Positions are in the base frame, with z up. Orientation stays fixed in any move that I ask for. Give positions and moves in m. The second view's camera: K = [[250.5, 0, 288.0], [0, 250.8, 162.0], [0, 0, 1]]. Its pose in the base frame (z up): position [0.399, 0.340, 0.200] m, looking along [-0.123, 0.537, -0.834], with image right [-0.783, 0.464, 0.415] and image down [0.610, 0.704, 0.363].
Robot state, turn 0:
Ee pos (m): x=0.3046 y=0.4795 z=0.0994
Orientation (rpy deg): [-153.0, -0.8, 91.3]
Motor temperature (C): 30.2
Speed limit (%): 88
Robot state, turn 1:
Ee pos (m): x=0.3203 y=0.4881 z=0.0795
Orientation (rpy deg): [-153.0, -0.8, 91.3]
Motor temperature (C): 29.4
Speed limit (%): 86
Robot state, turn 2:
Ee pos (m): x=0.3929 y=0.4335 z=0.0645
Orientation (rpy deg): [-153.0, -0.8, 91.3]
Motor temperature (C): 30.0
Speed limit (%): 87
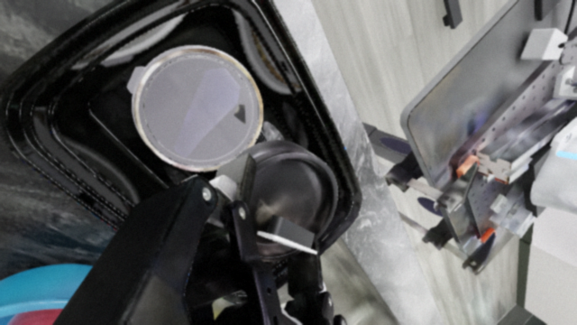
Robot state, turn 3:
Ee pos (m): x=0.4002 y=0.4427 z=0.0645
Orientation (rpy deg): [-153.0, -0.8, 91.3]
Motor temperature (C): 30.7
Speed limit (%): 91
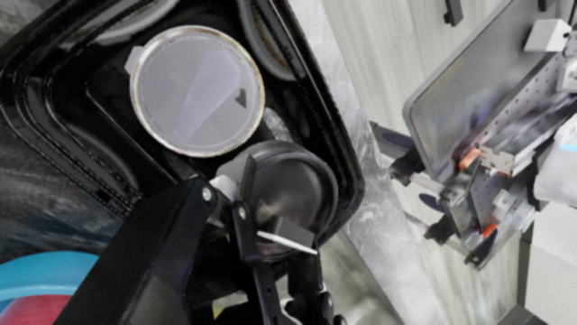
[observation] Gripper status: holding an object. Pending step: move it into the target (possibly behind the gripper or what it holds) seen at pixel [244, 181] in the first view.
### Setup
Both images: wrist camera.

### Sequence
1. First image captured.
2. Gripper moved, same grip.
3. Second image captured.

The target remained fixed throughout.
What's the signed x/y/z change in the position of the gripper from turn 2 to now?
x=0.0073 y=0.0092 z=0.0000

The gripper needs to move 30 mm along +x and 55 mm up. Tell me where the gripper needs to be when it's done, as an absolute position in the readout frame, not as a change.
x=0.4302 y=0.4427 z=0.1195

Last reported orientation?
[-153.0, -0.8, 91.3]
